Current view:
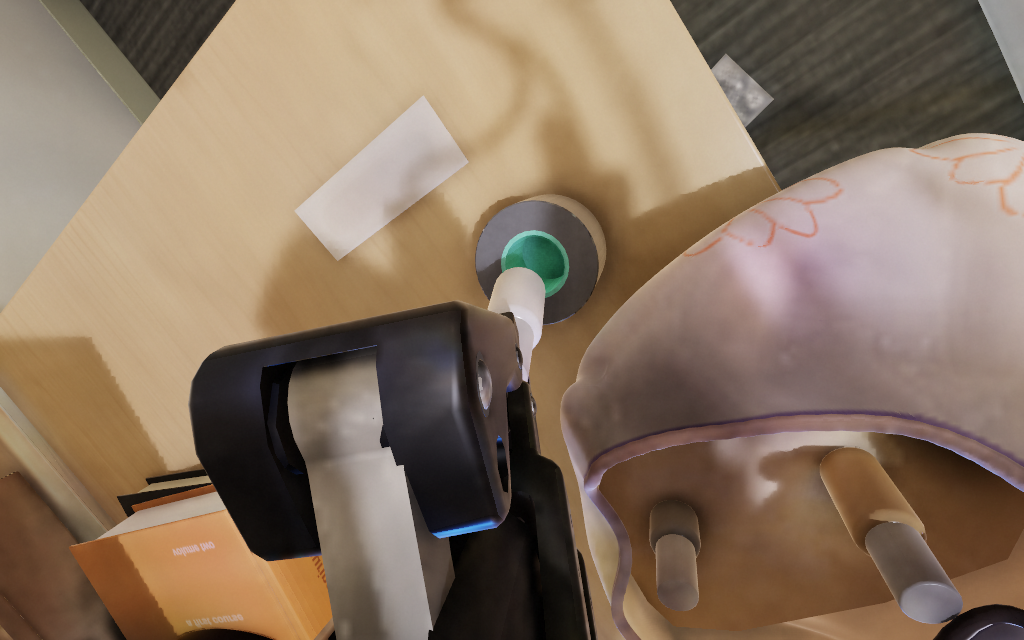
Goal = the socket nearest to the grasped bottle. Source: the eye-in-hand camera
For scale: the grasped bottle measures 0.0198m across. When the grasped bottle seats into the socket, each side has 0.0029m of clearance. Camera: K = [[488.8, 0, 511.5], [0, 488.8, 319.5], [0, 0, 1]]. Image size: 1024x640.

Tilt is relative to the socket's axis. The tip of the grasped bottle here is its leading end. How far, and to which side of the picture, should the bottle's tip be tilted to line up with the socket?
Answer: 9.7° to the right

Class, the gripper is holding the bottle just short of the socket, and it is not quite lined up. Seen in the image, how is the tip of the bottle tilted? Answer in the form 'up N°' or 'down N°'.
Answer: up 12.1°

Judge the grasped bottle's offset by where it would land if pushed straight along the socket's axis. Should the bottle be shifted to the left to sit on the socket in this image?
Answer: No

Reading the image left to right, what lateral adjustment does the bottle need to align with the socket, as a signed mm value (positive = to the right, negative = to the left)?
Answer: +1.0 mm

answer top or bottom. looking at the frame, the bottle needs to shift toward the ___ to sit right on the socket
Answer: top

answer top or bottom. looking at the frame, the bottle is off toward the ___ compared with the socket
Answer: bottom
